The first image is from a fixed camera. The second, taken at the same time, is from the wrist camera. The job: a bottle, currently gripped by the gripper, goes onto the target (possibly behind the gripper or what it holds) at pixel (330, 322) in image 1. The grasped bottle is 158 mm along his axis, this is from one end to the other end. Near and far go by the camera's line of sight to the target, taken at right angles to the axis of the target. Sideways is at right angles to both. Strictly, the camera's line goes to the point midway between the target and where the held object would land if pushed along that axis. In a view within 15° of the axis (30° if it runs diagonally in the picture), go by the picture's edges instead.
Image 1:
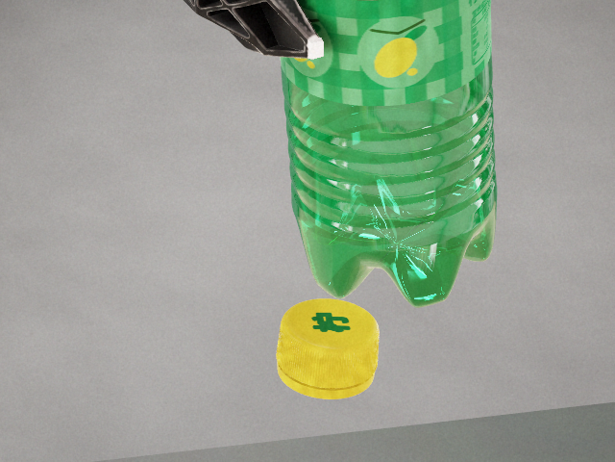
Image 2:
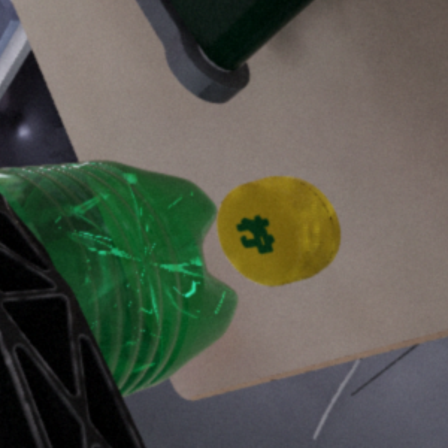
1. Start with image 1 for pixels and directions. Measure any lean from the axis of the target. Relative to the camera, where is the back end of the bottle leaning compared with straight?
Toward the camera
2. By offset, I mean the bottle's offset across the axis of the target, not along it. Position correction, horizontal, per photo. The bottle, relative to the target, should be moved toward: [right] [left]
Left
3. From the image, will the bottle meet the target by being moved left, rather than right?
Yes
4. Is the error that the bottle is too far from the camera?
Yes
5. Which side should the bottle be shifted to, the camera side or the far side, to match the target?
The camera side, 3.3 mm.
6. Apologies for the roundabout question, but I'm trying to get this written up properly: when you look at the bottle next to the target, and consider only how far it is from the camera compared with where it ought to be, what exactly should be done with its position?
Move it closer to the camera
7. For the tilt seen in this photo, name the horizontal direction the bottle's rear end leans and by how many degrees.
Left, 9°
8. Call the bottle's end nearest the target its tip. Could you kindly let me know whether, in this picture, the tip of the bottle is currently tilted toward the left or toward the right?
The tip is tilted toward the right.
